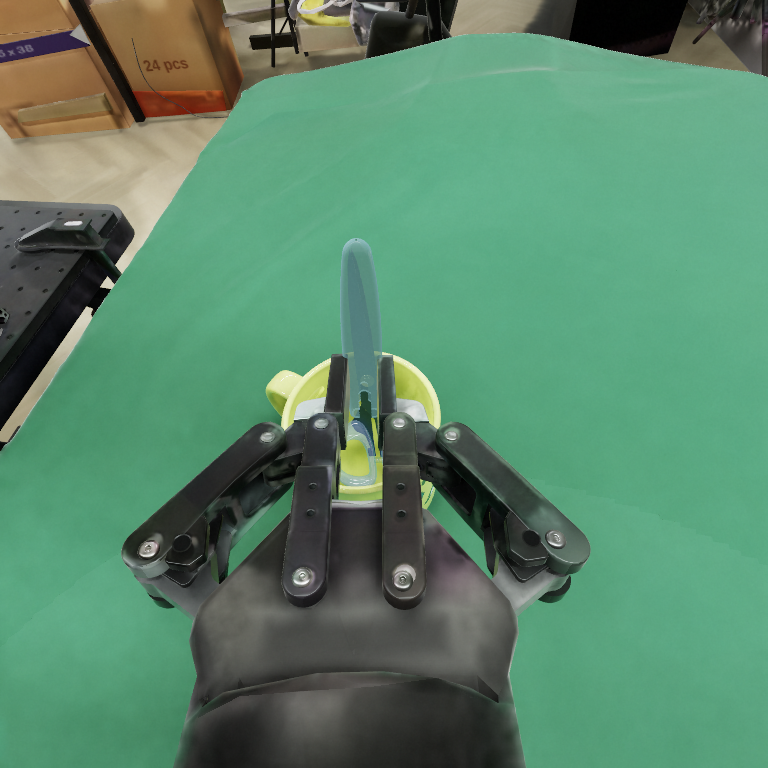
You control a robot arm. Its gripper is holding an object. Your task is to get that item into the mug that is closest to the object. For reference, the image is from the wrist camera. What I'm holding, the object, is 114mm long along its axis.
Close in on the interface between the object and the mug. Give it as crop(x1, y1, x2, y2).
crop(180, 250, 520, 590)
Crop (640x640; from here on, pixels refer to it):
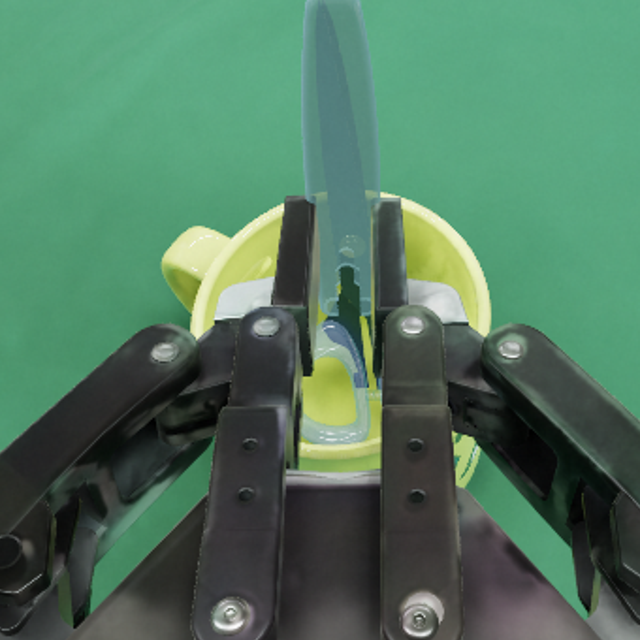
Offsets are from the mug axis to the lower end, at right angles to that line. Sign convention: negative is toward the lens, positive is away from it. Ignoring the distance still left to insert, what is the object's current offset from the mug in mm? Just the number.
-1
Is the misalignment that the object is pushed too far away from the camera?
No
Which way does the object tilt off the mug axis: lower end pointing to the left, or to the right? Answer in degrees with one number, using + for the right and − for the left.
-6
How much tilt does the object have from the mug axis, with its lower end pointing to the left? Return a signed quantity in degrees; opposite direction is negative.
+6
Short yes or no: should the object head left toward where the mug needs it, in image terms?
Yes
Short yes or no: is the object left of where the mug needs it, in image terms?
No
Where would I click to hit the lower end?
[349, 306]
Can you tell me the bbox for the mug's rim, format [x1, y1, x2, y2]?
[200, 197, 479, 445]
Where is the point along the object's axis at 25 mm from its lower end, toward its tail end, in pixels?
[346, 260]
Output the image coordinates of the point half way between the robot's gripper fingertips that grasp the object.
[344, 227]
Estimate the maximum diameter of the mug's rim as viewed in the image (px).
281
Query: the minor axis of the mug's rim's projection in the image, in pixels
245
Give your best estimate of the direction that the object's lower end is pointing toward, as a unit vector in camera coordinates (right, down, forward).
[-0.01, 0.53, 0.85]
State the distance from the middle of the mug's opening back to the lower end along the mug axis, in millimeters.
2
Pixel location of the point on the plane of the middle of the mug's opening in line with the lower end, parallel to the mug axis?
[350, 309]
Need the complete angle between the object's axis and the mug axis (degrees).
6
